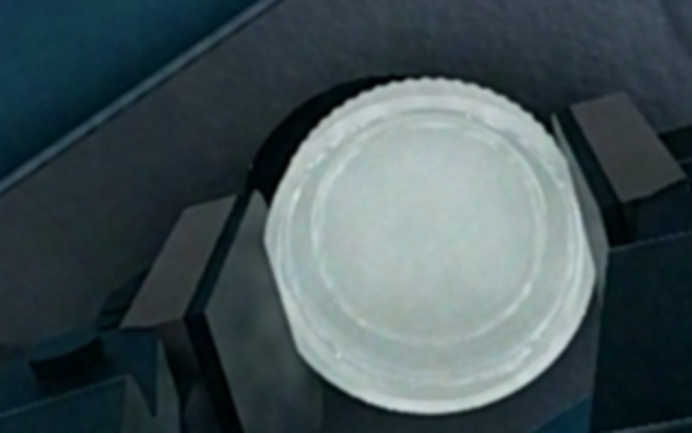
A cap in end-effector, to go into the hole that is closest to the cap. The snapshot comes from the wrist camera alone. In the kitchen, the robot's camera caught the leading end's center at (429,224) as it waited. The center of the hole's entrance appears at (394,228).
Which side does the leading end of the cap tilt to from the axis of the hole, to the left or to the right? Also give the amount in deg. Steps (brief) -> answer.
Leading end at (429,224)
10 mm back along its center line: (430,255)
If it were straight, that would be at (430,255)
The difference has a component of 0.2 px to the right
At about 11.14 px/mm, that's 0.2 / 11.14 = 0.0 mm
Its back end leans asin(0.0 / 10) = 0° that way
So: 0°
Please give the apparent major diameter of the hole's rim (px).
312 px
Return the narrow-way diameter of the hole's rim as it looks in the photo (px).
298 px
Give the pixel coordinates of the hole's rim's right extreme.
(550,229)
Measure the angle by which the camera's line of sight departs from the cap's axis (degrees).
16°
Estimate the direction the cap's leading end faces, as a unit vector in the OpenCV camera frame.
[-0.01, -0.24, 0.97]
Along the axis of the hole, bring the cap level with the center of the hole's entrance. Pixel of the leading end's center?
(429,222)
